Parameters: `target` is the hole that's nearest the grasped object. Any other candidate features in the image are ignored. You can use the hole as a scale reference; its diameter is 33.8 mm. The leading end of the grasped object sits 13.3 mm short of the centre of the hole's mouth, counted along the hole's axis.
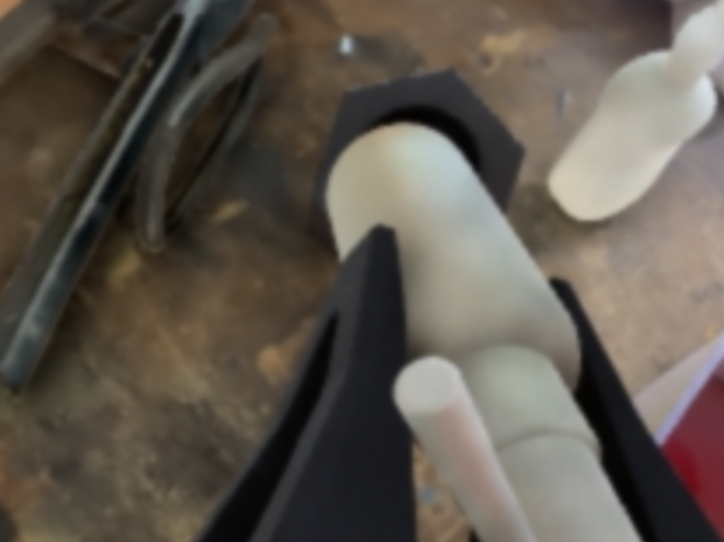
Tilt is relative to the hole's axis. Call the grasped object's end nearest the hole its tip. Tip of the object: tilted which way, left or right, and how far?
8° to the left
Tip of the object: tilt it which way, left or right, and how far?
8° to the right
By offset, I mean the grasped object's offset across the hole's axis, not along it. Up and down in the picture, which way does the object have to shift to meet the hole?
Up
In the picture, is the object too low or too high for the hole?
It's too low in the picture.
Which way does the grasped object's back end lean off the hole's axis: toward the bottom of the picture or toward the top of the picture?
Down
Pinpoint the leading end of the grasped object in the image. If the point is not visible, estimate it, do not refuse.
[397, 188]
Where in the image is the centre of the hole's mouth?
[419, 173]
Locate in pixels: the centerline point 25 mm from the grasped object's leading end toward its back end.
[420, 239]
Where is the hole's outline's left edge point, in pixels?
[350, 174]
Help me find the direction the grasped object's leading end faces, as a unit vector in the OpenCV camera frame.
[-0.19, -0.29, 0.94]
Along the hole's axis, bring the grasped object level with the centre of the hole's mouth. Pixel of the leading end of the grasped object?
[394, 181]
